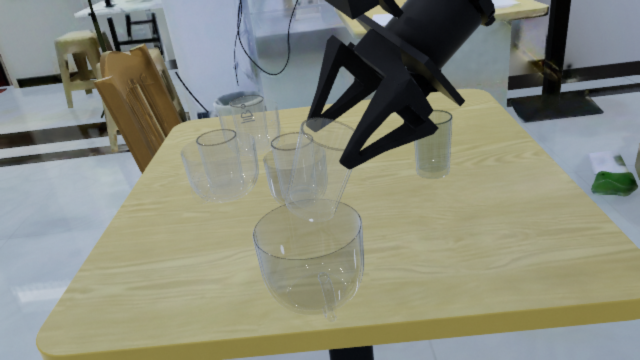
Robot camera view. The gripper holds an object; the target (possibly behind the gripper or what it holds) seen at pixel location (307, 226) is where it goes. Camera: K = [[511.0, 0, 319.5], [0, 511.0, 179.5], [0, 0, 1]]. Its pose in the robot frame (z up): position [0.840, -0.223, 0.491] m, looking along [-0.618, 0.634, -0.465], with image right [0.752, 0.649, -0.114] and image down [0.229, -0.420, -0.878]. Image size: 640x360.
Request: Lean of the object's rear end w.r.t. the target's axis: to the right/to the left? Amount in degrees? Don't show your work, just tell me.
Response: Right, 20 deg

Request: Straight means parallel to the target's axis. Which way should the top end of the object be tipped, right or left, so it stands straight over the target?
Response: It should be tipped left.

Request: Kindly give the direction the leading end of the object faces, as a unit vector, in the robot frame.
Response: [-0.32, -0.18, -0.93]

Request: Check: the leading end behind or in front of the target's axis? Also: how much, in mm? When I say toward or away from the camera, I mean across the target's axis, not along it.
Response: Behind, 2.8 mm

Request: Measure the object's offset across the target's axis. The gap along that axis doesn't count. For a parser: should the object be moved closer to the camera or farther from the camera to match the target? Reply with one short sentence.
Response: It should be moved closer to the camera.

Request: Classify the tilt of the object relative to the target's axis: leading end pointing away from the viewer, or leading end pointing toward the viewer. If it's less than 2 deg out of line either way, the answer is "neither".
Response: Away

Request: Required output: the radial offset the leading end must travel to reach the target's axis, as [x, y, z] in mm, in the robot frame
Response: [-1.6, -5.8, 0.0]

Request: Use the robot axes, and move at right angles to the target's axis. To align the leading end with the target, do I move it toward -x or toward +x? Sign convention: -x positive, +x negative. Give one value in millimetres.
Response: 1.6

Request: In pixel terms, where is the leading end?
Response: (310, 206)

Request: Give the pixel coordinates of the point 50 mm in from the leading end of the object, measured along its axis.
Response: (323, 160)

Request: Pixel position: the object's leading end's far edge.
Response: (308, 192)

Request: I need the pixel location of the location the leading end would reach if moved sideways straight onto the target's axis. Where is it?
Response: (304, 209)

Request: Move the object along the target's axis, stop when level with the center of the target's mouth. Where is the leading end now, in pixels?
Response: (312, 224)
